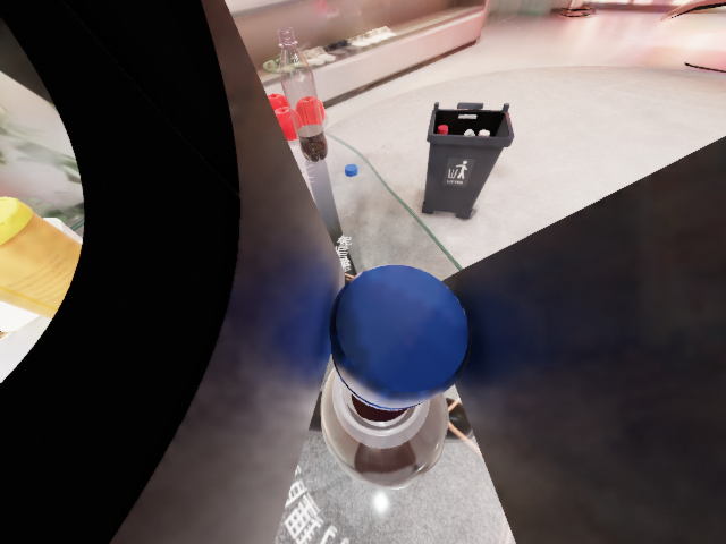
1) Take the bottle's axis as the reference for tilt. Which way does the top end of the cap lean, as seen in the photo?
Right
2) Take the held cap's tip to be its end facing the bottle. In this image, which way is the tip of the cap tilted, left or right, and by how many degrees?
Left, 8 degrees
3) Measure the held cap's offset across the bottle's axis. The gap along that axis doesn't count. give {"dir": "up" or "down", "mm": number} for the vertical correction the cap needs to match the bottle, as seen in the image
{"dir": "down", "mm": 6.6}
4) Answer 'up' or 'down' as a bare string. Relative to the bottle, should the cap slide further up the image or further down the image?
down
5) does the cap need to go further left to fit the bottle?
yes
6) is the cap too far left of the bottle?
no
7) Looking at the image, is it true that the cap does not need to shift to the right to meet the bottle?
Yes
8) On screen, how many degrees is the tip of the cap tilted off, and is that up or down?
3°, up
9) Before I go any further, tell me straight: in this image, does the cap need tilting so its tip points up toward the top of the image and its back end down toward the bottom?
No
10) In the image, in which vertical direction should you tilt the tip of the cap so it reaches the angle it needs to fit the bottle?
Down
